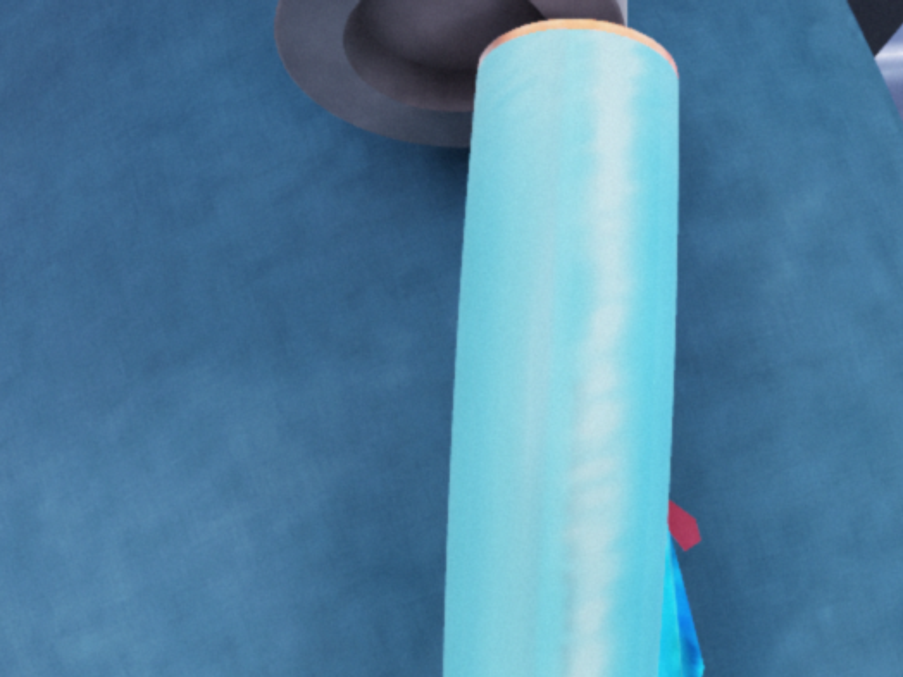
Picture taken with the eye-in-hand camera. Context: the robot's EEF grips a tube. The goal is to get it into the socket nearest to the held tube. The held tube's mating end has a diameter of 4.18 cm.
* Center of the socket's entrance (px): [447, 47]
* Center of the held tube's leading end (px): [577, 72]
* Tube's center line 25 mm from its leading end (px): [573, 169]
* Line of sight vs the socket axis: 44.1°
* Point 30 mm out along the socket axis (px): [430, 145]
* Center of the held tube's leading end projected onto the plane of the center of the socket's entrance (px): [579, 51]

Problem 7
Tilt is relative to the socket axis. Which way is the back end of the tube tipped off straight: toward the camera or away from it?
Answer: The back end is tipped away from the camera.

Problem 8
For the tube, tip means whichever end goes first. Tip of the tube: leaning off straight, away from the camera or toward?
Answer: Toward

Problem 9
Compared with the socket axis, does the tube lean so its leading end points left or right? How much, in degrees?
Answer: 1.7° left

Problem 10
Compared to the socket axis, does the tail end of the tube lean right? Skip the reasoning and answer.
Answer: Yes
